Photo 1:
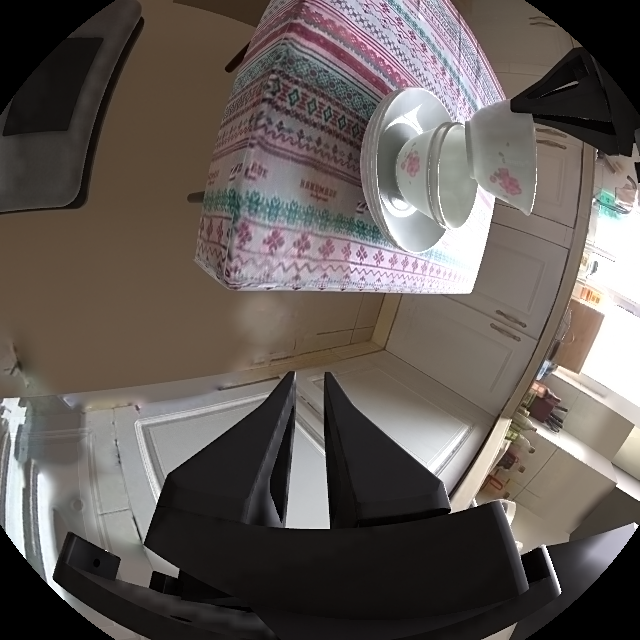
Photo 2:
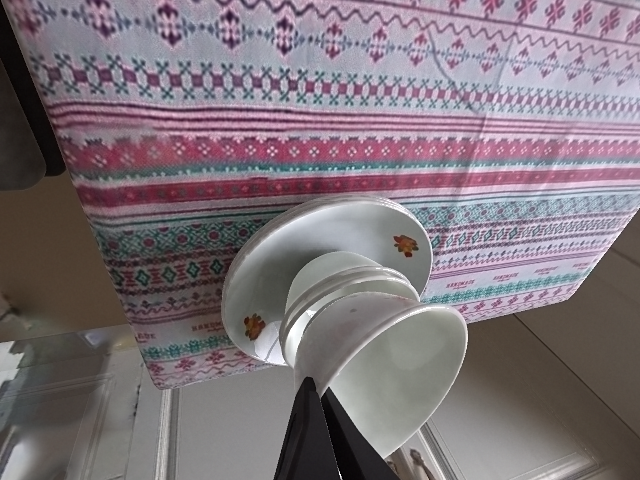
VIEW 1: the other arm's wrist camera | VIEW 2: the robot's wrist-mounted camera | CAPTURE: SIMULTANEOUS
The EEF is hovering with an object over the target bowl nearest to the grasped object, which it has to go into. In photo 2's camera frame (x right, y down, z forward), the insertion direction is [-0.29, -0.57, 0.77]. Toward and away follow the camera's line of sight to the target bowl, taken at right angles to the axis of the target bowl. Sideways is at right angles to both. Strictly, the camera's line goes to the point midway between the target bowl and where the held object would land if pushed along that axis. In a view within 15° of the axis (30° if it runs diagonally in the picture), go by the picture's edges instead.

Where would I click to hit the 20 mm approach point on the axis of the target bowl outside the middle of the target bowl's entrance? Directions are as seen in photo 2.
[365, 356]
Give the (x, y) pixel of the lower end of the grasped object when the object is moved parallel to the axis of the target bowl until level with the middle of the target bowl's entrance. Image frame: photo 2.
[331, 317]
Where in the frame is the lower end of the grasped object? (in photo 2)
[337, 331]
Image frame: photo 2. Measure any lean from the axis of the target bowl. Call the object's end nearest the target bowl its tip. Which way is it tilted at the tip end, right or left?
left
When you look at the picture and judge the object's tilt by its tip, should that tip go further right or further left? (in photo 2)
The tip should go further right.
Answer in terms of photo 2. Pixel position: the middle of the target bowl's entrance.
[354, 332]
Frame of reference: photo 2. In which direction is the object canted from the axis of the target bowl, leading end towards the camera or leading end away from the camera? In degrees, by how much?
5° away
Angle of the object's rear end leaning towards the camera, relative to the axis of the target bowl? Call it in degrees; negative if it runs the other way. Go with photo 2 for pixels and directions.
5
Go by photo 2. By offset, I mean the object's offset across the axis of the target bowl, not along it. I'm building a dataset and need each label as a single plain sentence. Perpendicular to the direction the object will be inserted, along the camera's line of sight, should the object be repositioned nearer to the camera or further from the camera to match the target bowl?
It should be repositioned further from the camera.
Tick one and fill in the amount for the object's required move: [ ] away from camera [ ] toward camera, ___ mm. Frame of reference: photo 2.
Away from camera, 28 mm
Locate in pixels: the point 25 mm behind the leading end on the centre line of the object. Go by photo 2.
[360, 357]
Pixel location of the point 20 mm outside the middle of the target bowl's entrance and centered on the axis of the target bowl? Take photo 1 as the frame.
[480, 180]
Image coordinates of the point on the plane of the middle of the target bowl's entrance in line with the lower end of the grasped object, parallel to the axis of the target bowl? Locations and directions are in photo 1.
[457, 148]
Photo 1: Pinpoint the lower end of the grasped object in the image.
[469, 149]
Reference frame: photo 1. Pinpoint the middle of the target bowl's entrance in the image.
[461, 177]
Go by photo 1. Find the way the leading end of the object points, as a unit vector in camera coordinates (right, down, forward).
[-0.79, -0.21, 0.57]
